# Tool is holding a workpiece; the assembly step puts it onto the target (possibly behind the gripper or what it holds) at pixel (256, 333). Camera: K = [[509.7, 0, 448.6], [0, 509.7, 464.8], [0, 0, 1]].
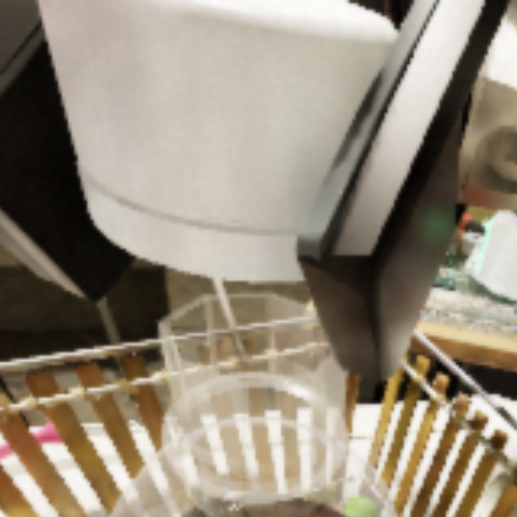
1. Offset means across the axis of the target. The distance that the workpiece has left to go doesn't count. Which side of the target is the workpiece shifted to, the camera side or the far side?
The camera side, 6.9 mm.
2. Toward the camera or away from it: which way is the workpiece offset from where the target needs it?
Toward
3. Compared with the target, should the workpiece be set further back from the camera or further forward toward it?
Further back
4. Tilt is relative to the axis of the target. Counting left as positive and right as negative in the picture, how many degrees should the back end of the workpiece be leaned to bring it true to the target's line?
-1.9°
